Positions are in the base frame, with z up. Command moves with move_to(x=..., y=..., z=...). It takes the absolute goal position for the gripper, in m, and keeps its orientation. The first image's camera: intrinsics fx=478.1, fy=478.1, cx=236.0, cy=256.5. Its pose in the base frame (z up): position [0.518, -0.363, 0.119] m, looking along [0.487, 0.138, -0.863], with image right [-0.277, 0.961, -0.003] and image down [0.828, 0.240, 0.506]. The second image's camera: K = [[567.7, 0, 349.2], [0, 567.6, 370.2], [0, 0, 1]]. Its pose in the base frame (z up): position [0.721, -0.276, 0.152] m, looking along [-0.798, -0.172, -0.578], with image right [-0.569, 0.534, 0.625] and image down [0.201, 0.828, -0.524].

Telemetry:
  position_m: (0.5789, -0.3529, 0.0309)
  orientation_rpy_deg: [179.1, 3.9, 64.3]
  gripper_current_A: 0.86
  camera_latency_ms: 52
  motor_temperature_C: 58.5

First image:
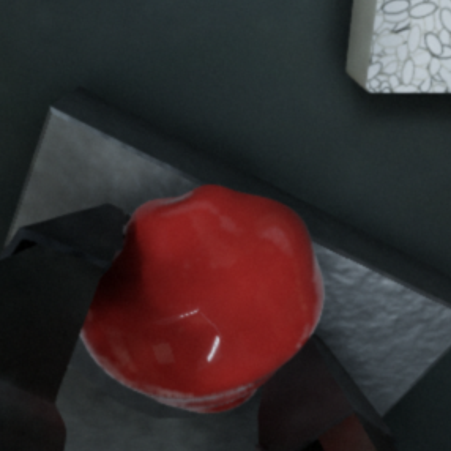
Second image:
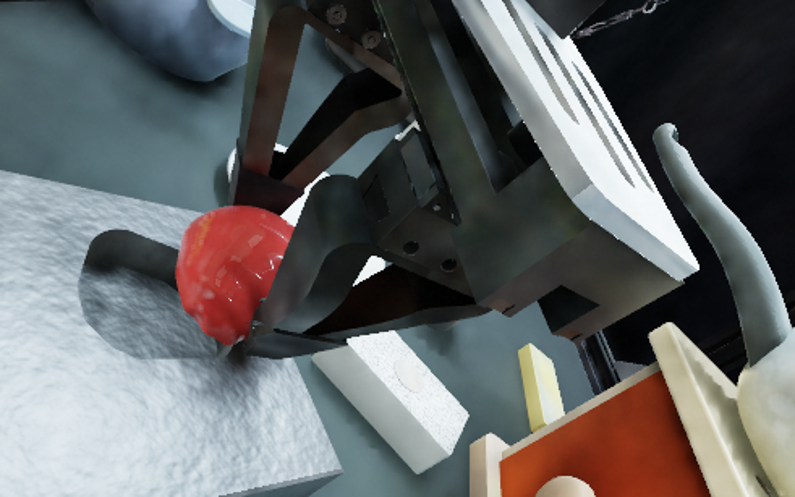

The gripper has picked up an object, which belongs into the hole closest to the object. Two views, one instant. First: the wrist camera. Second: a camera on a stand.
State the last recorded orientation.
[179.1, 3.9, 64.3]
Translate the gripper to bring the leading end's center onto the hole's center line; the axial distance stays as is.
move_to(x=0.6030, y=-0.3591, z=0.0309)
